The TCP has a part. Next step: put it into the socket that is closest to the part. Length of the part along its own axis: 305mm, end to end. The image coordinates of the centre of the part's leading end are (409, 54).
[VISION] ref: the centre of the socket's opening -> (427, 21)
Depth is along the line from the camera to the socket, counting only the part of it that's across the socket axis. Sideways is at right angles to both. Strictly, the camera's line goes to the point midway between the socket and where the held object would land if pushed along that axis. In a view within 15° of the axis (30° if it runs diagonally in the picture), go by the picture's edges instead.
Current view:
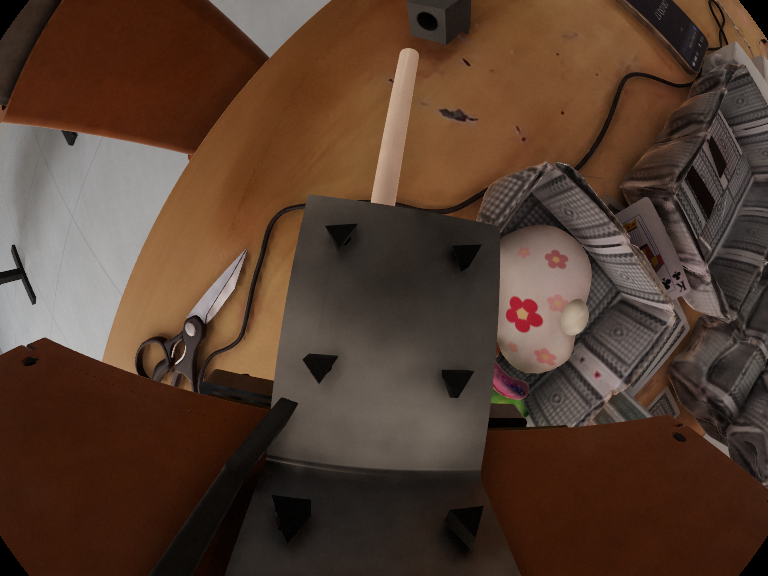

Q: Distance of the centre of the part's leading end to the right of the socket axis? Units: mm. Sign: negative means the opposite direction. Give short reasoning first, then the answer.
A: Leading end at (409, 54), socket at (427, 21)
Gap along the axis ≈ 33.5 mm
Pushed straight in, it lands at (438, 29)
Its miss has a component of 13.5 px right
Scale that way ≈ 1.56 px/mm
Offset = 13.5 / 1.56 = 8.7 mm
Answer: 8.7
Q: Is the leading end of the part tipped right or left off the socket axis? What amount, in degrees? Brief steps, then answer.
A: Leading end at (409, 54)
50 mm back along its center line: (400, 121)
If it were straight, that would be at (355, 106)
The difference has a component of 40.7 px right
At about 1.97 px/mm, that's 40.7 / 1.97 = 20.7 mm
Its rear end leans asin(20.7 / 50) = 24° that way, so its leading end points left
Answer: 24 degrees left
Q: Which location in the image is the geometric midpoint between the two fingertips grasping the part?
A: (361, 347)
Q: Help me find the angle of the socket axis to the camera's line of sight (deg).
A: 42
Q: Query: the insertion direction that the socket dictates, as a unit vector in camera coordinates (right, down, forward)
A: [0.56, -0.82, 0.10]
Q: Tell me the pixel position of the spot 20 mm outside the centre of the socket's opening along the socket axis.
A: (410, 34)
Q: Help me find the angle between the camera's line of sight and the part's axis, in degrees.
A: 43
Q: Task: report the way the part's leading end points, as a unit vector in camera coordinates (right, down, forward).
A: [0.13, -0.99, 0.07]
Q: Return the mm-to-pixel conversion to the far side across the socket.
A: 1.1
